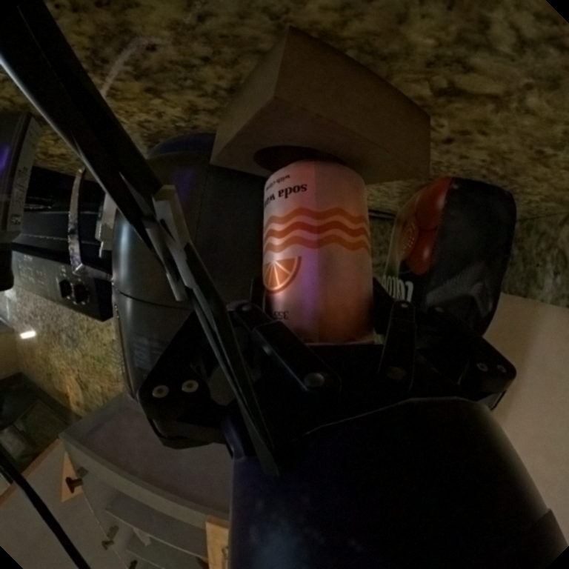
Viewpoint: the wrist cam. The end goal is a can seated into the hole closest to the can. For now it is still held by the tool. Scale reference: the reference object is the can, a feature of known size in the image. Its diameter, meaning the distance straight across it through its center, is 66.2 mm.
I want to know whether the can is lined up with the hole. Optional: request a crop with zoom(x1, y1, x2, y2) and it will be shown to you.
zoom(170, 130, 490, 450)
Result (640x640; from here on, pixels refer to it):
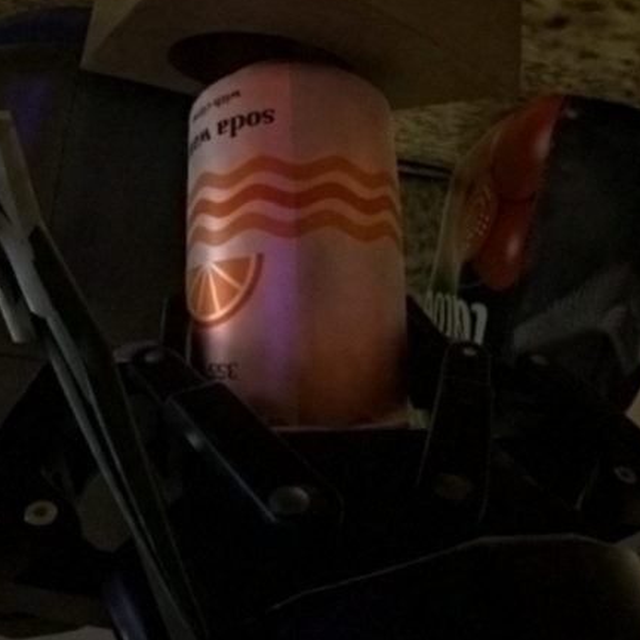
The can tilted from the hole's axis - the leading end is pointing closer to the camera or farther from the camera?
farther
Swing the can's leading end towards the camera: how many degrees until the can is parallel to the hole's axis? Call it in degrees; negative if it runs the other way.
+13
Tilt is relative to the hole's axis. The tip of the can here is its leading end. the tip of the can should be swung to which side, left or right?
right
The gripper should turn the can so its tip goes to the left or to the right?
So the tip goes to the right.
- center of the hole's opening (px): [264, 71]
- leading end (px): [289, 93]
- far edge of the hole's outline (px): [262, 98]
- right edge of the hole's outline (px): [360, 88]
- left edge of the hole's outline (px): [167, 60]
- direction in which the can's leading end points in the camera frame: [0.00, -0.99, 0.11]
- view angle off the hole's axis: 71°
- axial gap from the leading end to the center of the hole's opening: 7.0 mm
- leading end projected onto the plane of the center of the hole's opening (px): [292, 74]
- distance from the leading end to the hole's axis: 9.6 mm
